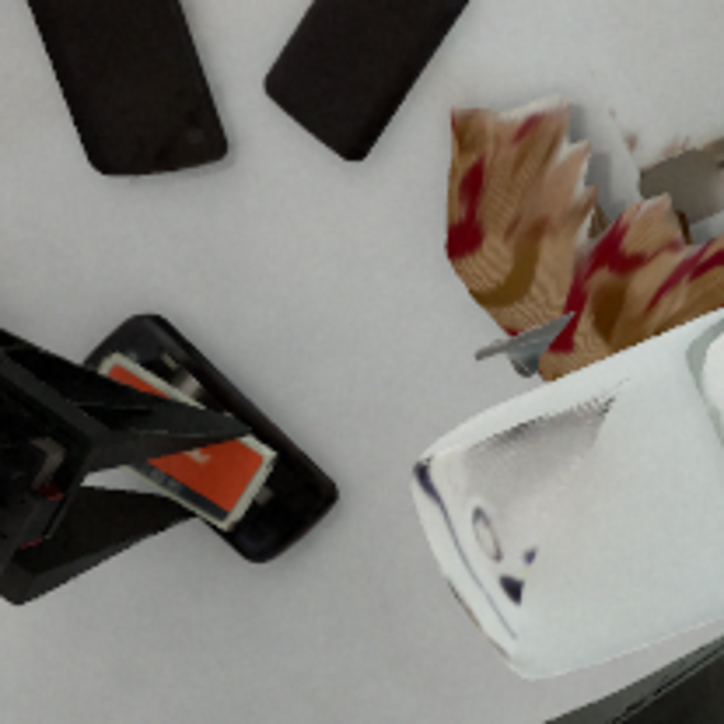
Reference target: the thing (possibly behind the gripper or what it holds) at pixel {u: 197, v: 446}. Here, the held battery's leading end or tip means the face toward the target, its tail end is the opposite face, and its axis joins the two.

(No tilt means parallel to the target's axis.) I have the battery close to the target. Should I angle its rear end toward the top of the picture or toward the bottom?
Top
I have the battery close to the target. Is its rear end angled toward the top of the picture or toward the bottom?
Bottom
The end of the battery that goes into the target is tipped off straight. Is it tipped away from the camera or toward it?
away
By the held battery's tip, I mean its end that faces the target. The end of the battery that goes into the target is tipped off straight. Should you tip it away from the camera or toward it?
toward
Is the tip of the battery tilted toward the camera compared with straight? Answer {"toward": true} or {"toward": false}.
{"toward": false}
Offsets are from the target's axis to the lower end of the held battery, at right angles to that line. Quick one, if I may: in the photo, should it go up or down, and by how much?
Down, 5 mm
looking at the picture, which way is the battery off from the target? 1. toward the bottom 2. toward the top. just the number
2
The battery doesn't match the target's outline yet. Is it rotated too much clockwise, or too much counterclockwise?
It's rotated too much counterclockwise.
